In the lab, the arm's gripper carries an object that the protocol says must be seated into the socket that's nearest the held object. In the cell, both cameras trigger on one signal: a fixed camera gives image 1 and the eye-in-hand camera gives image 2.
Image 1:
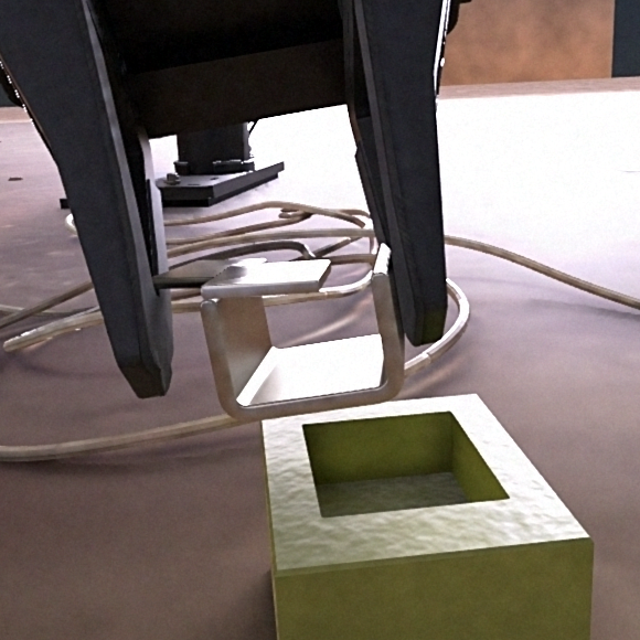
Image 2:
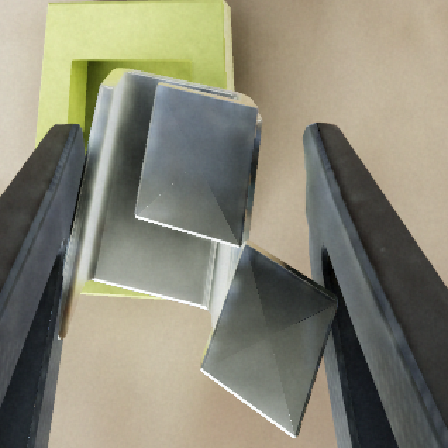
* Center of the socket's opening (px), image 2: [128, 148]
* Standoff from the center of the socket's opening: 13.1 mm

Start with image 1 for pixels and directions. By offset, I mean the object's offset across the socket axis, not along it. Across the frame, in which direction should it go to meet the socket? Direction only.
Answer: right
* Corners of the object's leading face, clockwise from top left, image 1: [267, 365], [403, 345], [402, 401], [229, 426]
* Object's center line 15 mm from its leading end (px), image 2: [162, 214]
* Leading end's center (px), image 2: [166, 177]
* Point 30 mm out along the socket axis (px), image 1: [389, 273]

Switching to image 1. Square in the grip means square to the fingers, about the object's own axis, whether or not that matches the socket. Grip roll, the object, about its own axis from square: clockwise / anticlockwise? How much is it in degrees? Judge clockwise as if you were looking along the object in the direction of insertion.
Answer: Clockwise, 10.0°
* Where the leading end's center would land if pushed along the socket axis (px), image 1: [329, 457]

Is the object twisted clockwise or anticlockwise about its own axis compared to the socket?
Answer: Clockwise
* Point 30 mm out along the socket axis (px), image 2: [83, 187]
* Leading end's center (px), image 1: [325, 381]

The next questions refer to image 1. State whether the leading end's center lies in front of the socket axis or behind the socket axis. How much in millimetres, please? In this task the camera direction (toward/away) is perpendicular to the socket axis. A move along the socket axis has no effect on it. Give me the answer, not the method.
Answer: Behind, 0.6 mm

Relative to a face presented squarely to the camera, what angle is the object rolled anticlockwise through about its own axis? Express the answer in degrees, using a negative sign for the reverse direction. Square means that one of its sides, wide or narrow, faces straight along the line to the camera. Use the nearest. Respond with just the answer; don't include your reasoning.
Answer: -8.3
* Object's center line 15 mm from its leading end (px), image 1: [308, 287]
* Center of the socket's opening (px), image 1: [394, 457]
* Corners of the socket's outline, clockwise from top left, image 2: [71, 59], [191, 59], [195, 254], [58, 247]

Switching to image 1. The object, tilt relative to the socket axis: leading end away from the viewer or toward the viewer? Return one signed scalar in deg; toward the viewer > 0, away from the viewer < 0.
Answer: +4.9

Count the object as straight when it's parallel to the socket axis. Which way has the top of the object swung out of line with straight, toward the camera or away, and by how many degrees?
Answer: Away from the camera, 4.9°
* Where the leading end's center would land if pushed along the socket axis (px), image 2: [177, 161]
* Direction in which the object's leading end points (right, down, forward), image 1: [0.18, 0.97, 0.18]

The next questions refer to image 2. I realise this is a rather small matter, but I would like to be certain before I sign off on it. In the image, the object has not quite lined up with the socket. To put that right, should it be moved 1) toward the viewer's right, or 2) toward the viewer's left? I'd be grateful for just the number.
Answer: 2

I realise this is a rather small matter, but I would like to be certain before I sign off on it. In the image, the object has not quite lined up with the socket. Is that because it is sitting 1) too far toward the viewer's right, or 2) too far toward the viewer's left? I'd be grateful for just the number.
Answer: 1
